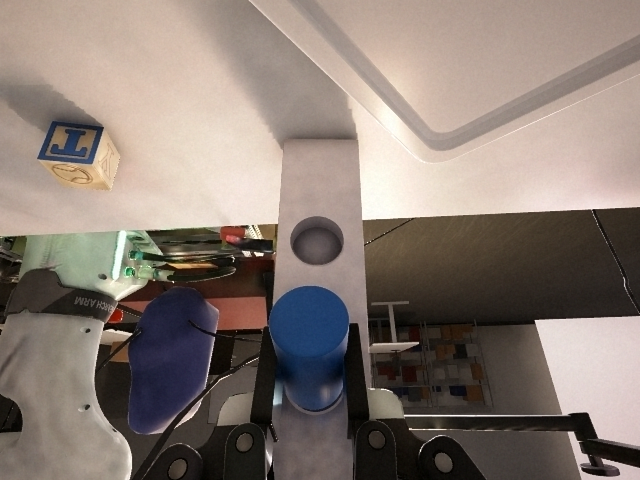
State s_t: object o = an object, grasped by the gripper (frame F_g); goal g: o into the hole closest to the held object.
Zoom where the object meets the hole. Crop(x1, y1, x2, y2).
crop(210, 280, 410, 480)
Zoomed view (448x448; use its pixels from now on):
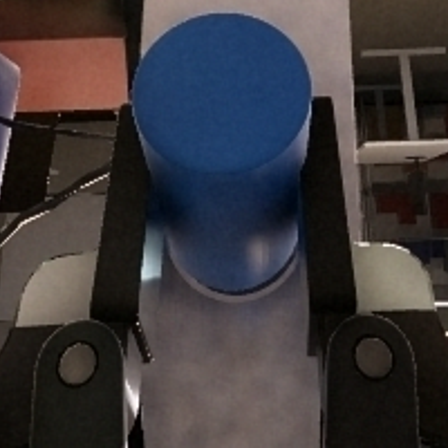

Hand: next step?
Tilt the object's back end 20 degrees toward the bottom of the picture, pivoting on its leading end. Then slide it straight in.
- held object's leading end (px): [233, 220]
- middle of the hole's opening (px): [235, 220]
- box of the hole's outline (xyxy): [163, 145, 307, 302]
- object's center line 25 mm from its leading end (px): [228, 170]
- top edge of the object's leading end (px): [234, 156]
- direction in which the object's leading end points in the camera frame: [0.02, 0.69, 0.72]
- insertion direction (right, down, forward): [0.00, 0.40, 0.92]

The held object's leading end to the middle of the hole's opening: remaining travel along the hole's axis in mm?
Unclear when looking along the axis: about 0 to 17 mm. A side view would settle it.
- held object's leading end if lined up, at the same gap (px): [235, 220]
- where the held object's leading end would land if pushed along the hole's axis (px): [233, 220]
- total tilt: 20 degrees
